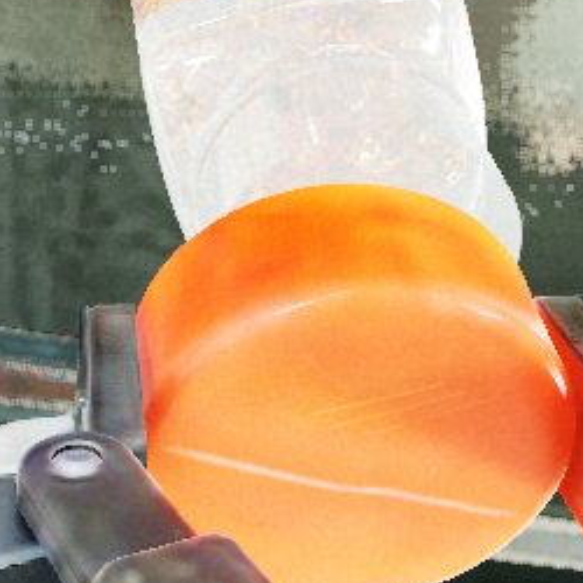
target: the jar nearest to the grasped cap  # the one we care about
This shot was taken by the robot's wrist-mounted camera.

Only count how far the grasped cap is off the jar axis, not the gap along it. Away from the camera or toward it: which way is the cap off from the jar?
toward

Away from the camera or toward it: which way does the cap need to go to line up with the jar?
away

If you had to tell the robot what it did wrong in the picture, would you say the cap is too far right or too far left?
I'd say it's too far left.

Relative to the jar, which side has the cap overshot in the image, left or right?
Left
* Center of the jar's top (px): (365, 263)
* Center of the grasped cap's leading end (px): (327, 345)
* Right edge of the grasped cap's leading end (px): (526, 291)
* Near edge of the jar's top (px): (328, 139)
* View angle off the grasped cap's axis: 43.4°
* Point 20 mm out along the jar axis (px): (395, 351)
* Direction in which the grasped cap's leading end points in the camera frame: [-0.04, -0.52, 0.85]
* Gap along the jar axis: 2.38 cm
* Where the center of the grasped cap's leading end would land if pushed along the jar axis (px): (298, 239)
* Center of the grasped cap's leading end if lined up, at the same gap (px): (402, 370)
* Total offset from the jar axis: 1.24 cm
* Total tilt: 1.7°
